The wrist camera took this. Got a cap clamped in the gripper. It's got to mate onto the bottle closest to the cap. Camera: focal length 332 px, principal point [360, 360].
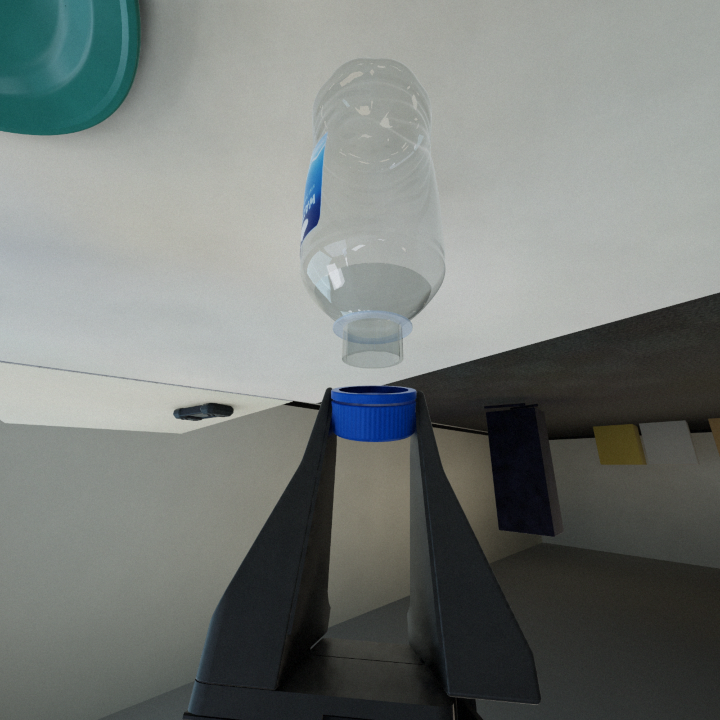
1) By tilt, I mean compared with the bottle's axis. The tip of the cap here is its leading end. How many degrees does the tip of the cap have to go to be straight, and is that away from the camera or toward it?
19.2°, away from the camera
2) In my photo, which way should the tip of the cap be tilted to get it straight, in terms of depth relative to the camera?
Away from the camera
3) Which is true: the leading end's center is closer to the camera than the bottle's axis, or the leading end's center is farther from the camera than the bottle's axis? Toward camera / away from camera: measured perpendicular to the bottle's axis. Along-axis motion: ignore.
closer
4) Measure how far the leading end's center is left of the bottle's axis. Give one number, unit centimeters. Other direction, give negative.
0.0
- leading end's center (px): [373, 389]
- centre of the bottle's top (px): [372, 359]
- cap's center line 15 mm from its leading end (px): [373, 431]
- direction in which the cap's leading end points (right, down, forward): [0.00, -1.00, -0.02]
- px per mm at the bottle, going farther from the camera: 0.8
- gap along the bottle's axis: 1.4 cm
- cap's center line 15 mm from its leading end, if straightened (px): [373, 432]
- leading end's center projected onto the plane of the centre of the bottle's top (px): [373, 353]
